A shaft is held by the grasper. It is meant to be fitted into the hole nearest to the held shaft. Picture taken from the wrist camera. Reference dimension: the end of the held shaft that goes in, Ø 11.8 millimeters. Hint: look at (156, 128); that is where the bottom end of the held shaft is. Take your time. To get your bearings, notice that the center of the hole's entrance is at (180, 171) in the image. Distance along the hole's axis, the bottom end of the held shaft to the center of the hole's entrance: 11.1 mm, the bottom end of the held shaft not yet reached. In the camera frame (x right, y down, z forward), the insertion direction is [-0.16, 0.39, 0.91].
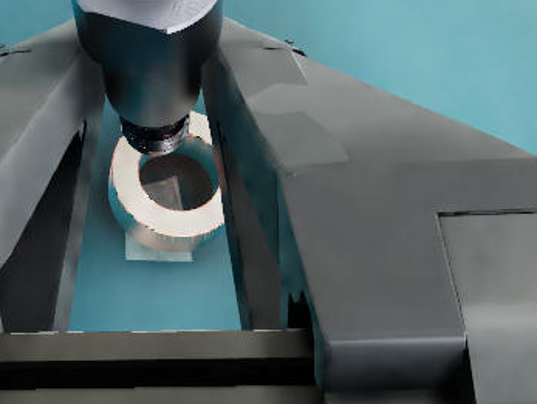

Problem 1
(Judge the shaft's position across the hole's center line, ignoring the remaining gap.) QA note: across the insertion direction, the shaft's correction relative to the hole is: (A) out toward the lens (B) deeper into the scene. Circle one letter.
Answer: A
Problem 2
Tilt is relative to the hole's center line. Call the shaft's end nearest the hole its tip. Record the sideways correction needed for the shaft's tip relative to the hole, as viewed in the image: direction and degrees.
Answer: Left, 6°
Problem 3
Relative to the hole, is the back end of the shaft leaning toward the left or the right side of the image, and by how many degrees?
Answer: Toward the left side, 6 degrees
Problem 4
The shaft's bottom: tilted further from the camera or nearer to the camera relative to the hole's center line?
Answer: Further
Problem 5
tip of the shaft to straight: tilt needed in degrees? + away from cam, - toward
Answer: -4°
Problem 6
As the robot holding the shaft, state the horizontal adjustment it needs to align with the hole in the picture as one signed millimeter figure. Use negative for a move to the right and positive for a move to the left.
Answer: -6.2 mm
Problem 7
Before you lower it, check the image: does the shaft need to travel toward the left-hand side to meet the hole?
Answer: No
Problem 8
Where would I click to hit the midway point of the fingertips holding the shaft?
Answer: (153, 40)
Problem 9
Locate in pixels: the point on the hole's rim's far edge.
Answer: (190, 134)
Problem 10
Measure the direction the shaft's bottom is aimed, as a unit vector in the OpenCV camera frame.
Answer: [-0.04, 0.35, 0.93]
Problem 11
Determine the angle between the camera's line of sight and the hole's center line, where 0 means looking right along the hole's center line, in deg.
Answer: 23
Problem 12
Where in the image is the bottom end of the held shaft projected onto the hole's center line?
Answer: (188, 147)
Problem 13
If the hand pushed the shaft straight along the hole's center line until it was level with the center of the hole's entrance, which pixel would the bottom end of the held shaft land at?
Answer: (149, 152)
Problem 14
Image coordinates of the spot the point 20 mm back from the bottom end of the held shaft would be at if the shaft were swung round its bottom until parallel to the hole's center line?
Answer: (169, 76)
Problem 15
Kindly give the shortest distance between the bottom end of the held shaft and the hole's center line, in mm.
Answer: 6.5
